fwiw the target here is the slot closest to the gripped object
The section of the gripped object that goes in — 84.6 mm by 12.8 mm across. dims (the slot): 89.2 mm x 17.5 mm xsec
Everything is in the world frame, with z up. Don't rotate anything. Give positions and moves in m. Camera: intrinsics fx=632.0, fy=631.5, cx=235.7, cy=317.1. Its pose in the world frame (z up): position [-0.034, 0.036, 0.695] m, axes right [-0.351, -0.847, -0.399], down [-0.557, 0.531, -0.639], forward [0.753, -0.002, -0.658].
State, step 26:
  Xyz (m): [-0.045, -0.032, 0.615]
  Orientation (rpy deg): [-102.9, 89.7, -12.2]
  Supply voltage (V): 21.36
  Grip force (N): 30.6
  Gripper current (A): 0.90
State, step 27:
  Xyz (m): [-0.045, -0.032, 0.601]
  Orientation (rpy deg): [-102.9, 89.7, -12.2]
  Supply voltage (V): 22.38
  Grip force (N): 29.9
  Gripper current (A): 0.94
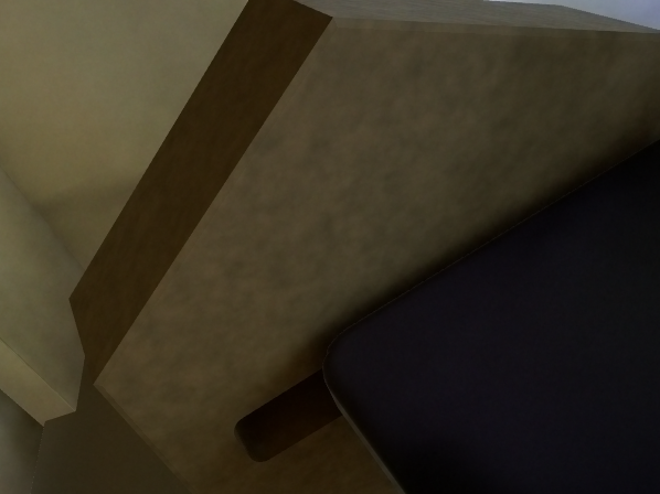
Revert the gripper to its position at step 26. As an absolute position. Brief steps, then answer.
Now at [-0.045, -0.032, 0.601]
Move by [0.000, 0.000, 0.014]
x: -0.045 + 0.000 = -0.045
y: -0.032 + 0.000 = -0.032
z: 0.601 + 0.014 = 0.615
So: [-0.045, -0.032, 0.615]
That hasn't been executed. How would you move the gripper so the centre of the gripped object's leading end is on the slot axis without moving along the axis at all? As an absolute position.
[-0.045, -0.014, 0.588]
